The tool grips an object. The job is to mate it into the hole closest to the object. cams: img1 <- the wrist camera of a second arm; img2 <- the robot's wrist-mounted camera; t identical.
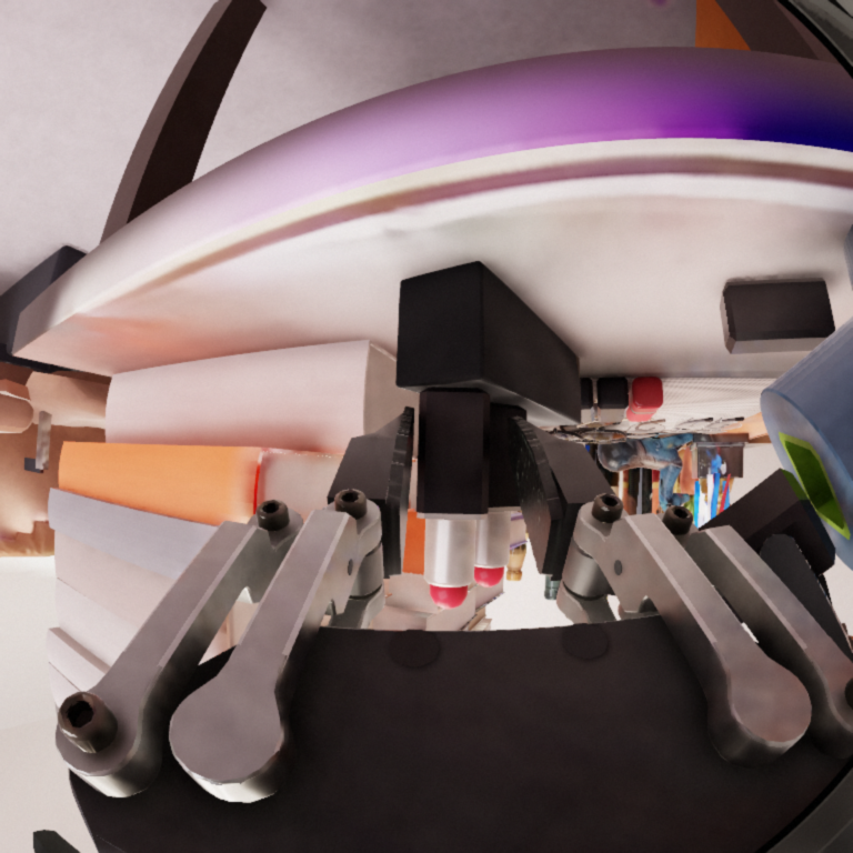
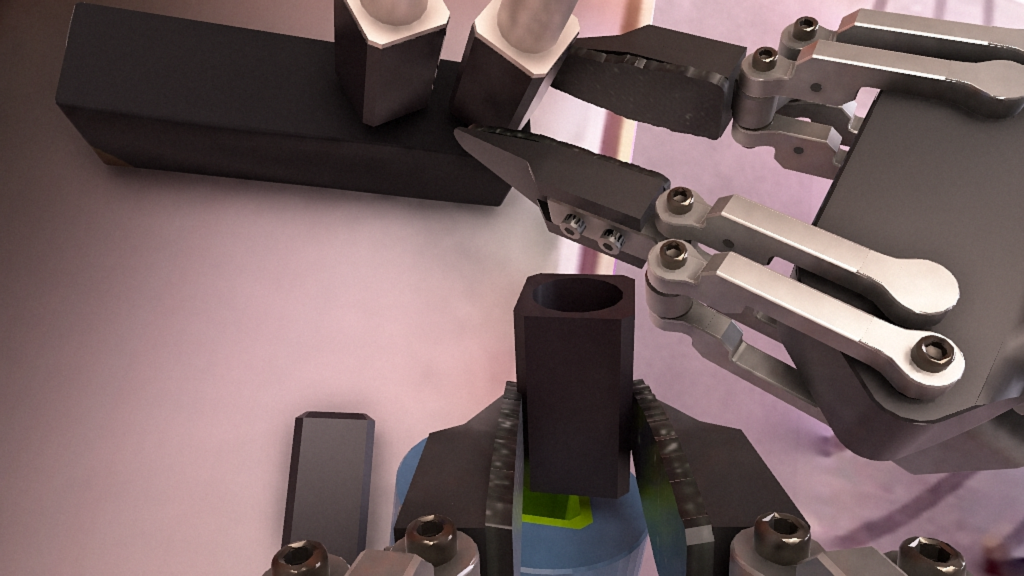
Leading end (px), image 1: (814, 510)
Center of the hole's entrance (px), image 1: (814, 482)
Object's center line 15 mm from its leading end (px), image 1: (763, 547)
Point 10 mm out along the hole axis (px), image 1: (783, 505)
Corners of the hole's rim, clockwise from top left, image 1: (781, 438), (814, 451), (847, 533), (813, 507)
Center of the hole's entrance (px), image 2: (524, 482)
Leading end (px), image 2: (577, 469)
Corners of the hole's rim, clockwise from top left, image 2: (476, 447), (573, 461), (581, 522), (466, 506)
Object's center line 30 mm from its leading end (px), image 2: (577, 337)
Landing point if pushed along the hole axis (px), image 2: (573, 491)
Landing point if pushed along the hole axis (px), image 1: (832, 496)
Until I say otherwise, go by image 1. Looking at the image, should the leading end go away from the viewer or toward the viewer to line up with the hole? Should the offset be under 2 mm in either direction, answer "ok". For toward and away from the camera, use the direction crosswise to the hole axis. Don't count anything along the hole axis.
Away
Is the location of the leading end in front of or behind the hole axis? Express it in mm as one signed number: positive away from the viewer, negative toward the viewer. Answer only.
-8.8
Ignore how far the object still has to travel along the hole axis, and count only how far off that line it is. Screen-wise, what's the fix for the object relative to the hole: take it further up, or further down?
Take it further up on the screen.
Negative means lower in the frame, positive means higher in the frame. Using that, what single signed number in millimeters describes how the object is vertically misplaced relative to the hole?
-5.4 mm
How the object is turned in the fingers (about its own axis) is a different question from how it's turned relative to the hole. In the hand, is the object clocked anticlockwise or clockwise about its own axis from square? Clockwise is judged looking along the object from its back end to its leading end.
Clockwise
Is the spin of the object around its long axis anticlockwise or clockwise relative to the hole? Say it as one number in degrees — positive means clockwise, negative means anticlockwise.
8.2
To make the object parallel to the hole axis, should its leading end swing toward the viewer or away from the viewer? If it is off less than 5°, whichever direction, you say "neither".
Away
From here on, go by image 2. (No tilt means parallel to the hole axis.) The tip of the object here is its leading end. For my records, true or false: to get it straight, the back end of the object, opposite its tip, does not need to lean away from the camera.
False
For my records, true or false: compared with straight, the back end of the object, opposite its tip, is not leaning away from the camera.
True
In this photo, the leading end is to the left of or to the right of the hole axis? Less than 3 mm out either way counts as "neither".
Right
